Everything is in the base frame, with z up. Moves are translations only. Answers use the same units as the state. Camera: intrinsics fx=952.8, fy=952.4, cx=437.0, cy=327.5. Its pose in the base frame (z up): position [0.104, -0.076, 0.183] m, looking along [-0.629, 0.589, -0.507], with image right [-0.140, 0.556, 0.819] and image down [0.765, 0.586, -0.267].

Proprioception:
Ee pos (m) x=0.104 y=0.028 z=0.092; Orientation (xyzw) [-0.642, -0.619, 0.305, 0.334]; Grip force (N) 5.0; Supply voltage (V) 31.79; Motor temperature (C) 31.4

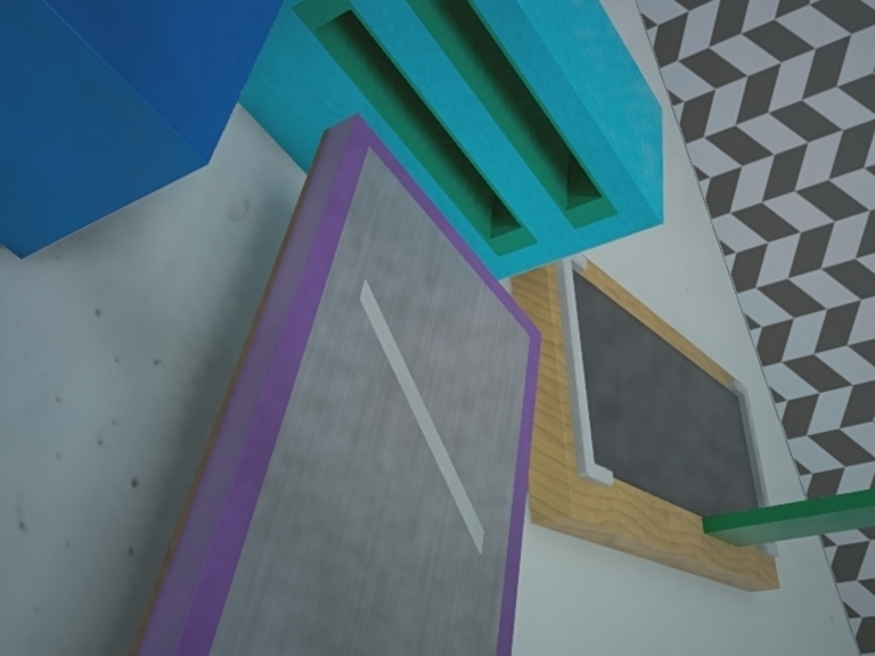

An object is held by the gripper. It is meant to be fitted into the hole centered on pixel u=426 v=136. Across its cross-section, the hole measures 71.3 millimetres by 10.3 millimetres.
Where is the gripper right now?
x=0.104 y=0.028 z=0.092
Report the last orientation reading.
[-0.642, -0.619, 0.305, 0.334]
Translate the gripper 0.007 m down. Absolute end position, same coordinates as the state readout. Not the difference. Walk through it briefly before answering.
Now at x=0.104 y=0.028 z=0.092
Move by x=0.000 y=0.000 z=-0.007
x: 0.104 + 0.000 = 0.104
y: 0.028 + 0.000 = 0.028
z: 0.092 - 0.007 = 0.085
=> x=0.104 y=0.028 z=0.085
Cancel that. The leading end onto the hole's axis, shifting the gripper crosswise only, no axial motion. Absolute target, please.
x=0.104 y=0.022 z=0.086
